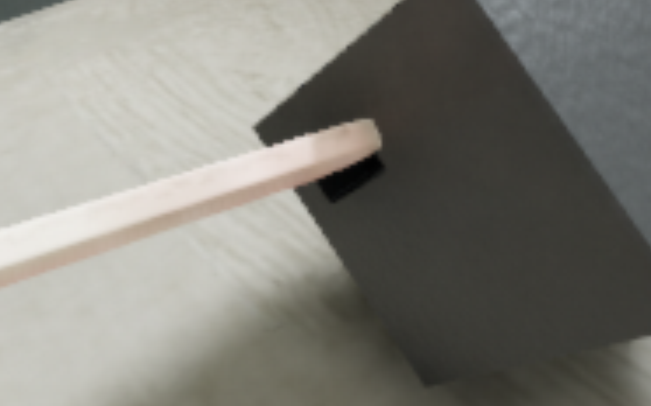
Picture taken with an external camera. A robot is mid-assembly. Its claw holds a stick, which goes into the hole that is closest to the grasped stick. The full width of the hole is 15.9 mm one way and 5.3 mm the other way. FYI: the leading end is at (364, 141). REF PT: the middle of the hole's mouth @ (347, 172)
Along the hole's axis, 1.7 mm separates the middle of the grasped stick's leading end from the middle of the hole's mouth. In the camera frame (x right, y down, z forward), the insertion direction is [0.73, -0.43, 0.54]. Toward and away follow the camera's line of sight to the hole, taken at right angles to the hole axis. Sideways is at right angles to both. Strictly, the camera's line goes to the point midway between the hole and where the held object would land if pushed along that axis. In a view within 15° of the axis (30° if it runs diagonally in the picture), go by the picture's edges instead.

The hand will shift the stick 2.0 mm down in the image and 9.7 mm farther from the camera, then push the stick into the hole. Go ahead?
Not yet. Swing the stick's rear end 12° down in the image and 7° farther from the camera, pivoting on its leading end. Then make that move, and guide it straight in.
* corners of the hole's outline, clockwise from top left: (310, 173), (364, 137), (387, 171), (331, 204)
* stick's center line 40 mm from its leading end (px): (89, 231)
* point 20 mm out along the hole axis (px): (238, 247)
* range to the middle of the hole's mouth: 14.1 cm
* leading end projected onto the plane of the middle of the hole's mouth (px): (373, 135)
